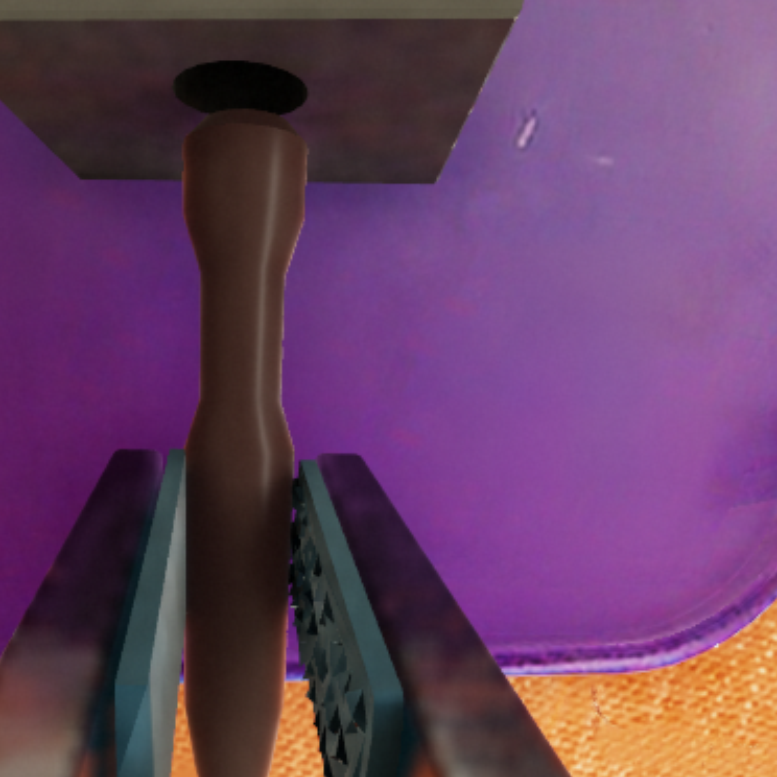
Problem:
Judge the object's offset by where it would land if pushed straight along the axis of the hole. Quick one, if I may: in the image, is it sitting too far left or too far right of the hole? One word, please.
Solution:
right
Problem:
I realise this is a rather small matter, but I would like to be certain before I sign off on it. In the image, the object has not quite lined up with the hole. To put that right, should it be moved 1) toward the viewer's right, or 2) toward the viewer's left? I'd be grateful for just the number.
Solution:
2
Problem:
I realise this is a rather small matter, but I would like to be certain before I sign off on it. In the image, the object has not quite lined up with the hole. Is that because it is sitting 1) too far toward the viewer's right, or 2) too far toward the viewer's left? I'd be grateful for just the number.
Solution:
1
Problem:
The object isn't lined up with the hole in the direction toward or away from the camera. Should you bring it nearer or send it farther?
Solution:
Nearer
